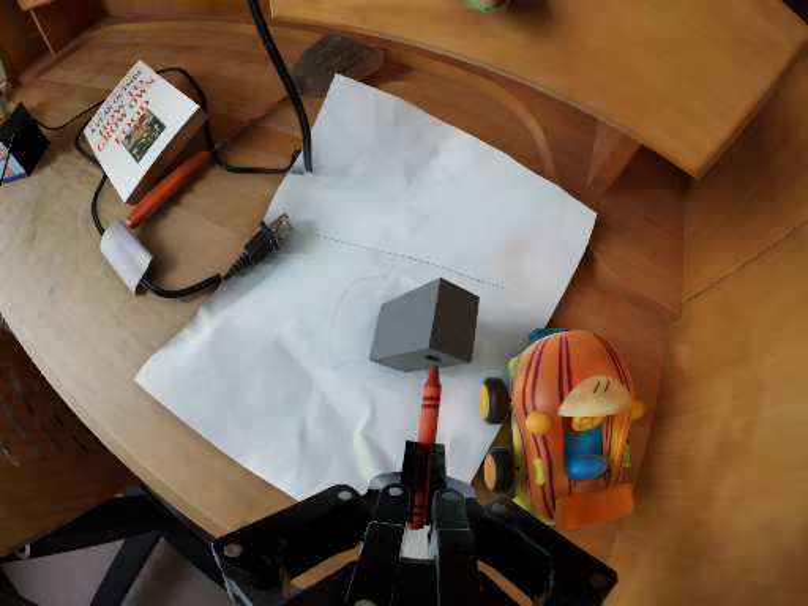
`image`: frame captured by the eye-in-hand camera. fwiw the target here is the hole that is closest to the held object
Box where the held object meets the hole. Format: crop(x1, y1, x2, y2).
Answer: crop(360, 320, 520, 480)
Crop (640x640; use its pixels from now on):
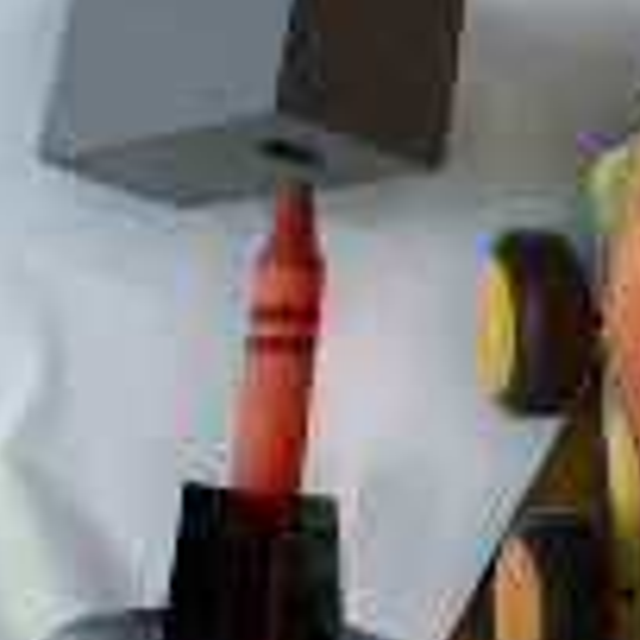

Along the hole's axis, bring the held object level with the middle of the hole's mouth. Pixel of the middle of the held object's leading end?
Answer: (301, 170)

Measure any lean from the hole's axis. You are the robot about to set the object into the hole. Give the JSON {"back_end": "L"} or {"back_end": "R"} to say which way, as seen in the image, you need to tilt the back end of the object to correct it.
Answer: {"back_end": "L"}

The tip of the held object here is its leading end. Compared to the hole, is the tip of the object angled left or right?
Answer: Left.

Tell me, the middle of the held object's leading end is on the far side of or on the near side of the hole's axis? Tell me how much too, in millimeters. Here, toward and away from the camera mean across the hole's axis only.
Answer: Can't tell exactly from this view: somewhere between 4 mm to the near side and 10 mm to the far side. I'd look again from closer, or from another side.

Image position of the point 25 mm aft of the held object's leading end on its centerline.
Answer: (279, 370)

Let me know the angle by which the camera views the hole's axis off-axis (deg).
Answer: 75

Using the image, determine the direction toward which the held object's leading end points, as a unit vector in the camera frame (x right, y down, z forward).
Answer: [0.12, -0.93, 0.35]

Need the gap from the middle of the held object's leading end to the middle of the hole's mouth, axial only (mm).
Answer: 1

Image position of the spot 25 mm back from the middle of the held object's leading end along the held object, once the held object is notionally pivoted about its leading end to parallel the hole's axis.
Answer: (266, 367)

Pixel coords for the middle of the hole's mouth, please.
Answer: (299, 154)

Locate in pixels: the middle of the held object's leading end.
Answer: (299, 180)

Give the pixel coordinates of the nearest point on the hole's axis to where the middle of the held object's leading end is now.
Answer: (297, 164)

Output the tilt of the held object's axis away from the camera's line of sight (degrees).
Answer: 78

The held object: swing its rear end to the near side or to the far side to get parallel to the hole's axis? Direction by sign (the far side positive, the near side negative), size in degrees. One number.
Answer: -2

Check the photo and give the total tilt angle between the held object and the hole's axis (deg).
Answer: 4
